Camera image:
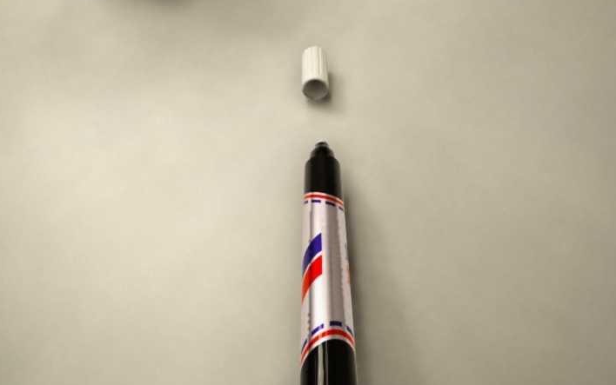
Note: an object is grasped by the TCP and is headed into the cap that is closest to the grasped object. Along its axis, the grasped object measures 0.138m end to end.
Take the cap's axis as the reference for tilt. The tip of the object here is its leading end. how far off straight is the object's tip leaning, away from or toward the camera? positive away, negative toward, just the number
+11°
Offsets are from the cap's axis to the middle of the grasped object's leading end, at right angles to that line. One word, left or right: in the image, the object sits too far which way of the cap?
right
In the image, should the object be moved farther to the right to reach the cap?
No
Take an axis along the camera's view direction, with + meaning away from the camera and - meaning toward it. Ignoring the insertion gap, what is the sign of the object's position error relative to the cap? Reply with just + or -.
-
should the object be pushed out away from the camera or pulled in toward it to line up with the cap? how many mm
pushed out away from the camera, 2 mm
